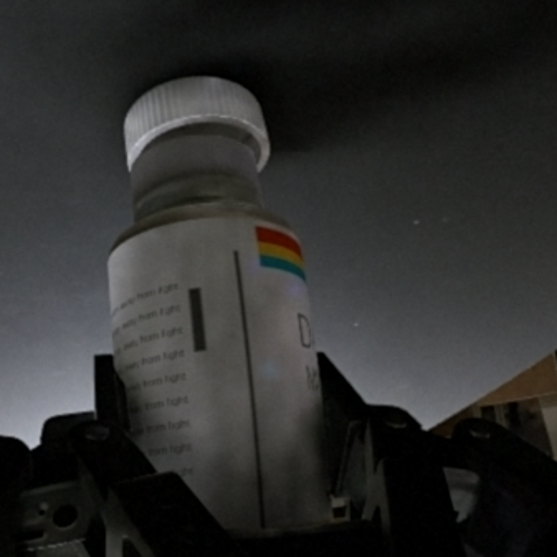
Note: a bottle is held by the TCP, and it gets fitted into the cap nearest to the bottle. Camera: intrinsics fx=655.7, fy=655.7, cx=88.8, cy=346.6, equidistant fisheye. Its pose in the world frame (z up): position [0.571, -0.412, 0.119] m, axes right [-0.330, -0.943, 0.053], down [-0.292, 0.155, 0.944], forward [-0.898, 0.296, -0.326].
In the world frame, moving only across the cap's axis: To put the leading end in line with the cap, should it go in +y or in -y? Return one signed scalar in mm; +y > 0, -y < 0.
-2.0
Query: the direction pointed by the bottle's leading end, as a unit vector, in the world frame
[0.07, -0.03, -1.00]
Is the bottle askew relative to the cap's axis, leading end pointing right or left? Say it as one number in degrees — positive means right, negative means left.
1
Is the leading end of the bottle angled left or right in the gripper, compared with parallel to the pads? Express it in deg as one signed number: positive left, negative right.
2
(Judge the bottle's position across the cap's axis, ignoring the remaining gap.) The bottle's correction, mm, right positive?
2.0 mm
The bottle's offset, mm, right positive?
-2.0 mm
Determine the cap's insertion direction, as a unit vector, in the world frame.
[0.00, 0.00, -1.00]
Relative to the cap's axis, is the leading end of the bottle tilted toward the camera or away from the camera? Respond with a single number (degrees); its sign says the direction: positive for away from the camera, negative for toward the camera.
-4
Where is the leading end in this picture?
(193, 168)
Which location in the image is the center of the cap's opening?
(199, 160)
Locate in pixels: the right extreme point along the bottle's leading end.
(255, 161)
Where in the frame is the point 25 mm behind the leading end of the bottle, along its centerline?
(203, 252)
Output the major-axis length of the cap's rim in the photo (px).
126
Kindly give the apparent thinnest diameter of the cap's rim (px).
71
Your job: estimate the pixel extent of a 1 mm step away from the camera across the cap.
2.0
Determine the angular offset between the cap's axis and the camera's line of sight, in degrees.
56
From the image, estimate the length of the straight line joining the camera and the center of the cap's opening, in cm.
18.5 cm
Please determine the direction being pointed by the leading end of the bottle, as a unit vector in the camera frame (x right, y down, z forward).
[-0.05, -0.97, 0.25]
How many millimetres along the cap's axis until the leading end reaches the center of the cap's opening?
2.7 mm
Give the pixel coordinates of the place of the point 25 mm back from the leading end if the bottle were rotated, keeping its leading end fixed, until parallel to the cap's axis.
(205, 248)
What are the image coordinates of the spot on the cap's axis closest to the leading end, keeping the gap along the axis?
(200, 168)
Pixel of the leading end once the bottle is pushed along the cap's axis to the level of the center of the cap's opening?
(192, 160)
